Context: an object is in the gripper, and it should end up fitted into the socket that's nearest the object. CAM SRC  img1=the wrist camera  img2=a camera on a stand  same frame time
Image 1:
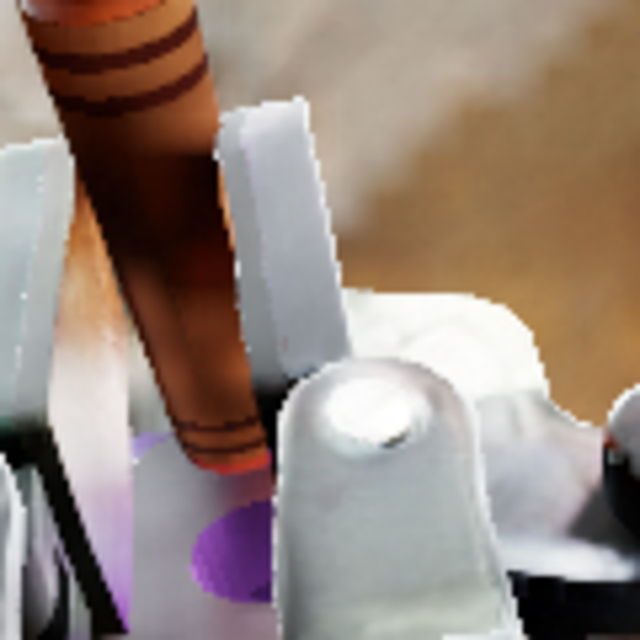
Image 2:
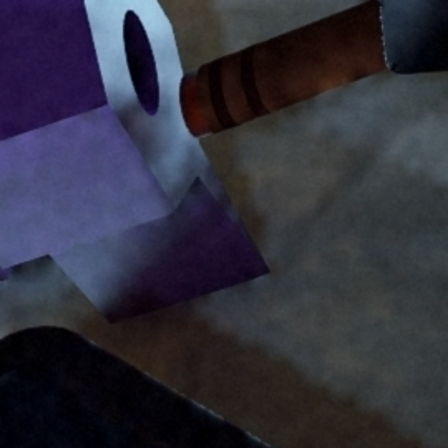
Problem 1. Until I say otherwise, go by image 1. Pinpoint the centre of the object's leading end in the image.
(239, 446)
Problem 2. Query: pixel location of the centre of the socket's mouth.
(271, 549)
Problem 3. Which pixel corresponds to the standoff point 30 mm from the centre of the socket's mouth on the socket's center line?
(224, 400)
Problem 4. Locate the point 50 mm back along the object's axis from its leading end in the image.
(156, 170)
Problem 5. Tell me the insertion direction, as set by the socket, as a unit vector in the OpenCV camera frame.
[0.13, 0.57, 0.81]
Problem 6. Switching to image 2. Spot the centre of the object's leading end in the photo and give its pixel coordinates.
(188, 106)
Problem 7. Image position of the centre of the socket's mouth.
(141, 62)
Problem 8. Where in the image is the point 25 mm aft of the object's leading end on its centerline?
(348, 45)
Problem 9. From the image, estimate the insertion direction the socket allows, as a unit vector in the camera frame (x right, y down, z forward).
[-0.92, 0.27, 0.29]
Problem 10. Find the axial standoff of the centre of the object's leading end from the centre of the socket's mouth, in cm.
0.18 cm
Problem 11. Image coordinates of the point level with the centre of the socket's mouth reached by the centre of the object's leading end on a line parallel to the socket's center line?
(177, 110)
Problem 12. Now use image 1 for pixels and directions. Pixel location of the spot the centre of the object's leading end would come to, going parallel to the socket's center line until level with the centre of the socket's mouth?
(241, 454)
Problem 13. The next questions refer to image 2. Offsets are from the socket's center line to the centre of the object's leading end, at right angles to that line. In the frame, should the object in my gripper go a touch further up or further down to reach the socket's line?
up
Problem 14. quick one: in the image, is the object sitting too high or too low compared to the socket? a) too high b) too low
b
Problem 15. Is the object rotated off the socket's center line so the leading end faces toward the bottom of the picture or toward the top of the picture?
down
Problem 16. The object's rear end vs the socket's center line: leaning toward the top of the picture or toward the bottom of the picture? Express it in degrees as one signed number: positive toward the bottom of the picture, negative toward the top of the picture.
-2
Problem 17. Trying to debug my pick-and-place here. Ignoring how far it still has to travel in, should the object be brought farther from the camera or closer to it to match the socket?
Closer
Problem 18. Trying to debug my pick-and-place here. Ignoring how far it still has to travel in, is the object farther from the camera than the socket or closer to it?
Farther
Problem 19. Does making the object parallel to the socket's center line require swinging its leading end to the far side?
no
